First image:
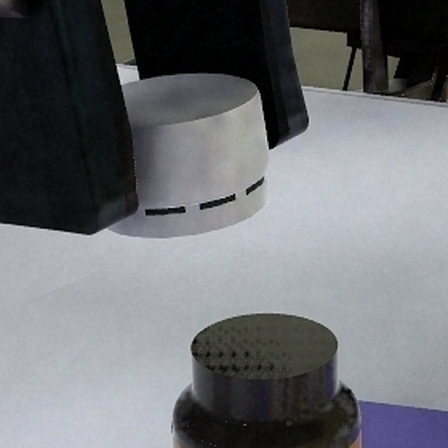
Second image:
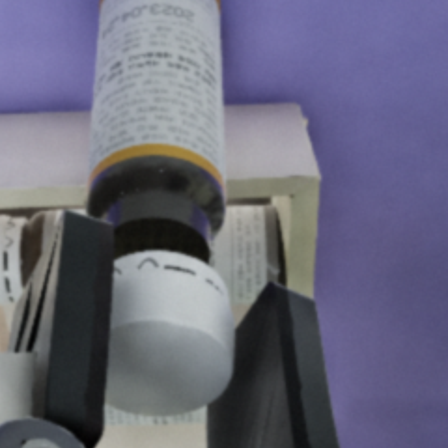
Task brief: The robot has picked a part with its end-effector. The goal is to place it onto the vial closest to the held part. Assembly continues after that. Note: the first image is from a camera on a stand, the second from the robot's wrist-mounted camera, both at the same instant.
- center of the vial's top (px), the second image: x=154, y=255

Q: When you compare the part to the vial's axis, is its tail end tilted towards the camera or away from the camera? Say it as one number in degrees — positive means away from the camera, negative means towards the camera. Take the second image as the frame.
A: -4

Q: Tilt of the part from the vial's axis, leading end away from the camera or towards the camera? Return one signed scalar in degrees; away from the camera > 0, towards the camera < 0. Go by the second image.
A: 4

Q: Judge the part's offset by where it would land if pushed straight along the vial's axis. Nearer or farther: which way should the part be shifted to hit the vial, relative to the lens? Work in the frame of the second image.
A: Farther

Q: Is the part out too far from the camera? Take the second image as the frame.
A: No
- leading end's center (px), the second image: x=158, y=300
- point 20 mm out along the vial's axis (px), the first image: x=259, y=191
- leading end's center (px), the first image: x=183, y=206
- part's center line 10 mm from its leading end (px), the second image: x=156, y=352
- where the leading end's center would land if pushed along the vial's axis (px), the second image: x=159, y=214
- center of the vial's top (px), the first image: x=264, y=344
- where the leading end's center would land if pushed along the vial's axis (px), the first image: x=190, y=335
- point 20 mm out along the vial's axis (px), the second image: x=152, y=354
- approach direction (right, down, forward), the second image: [-0.01, -0.76, 0.64]
